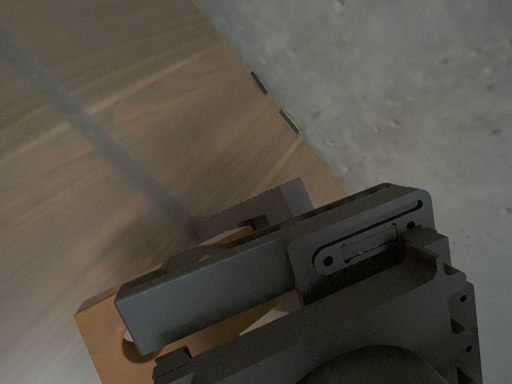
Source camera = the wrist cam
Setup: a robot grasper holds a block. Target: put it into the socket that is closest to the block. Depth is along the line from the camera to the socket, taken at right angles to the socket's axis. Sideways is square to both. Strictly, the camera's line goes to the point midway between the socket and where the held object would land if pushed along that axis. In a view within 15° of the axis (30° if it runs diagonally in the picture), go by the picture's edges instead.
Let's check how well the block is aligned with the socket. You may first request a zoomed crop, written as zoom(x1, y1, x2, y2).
zoom(10, 84, 310, 384)
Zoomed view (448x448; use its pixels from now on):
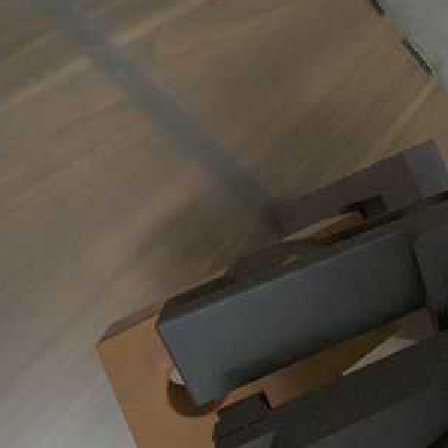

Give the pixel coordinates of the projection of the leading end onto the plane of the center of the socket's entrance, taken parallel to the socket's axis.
x=378, y=257

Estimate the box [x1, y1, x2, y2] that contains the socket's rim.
[336, 193, 431, 305]

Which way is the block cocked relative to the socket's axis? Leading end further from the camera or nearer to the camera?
Nearer

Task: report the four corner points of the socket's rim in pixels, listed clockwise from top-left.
x=336, y=208, x=380, y=193, x=431, y=305, x=380, y=303

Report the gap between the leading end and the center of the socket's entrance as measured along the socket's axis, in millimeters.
9.5 mm

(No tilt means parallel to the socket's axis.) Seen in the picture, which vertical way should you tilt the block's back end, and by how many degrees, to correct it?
Down, 3°

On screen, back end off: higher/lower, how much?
Higher, 3°

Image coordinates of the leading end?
x=364, y=266

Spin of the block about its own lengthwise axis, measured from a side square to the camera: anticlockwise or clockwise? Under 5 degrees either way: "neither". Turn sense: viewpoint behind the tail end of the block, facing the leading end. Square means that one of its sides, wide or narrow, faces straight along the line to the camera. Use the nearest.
Clockwise

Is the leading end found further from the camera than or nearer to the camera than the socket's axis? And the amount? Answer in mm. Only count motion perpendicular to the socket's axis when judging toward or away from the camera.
Further, 3.7 mm

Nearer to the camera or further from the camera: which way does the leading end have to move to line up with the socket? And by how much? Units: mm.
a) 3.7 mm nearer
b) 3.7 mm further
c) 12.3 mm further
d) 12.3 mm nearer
a

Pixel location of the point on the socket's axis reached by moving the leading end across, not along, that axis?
x=366, y=262

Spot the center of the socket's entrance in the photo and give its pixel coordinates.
x=380, y=253

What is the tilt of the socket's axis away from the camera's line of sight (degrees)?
57 degrees
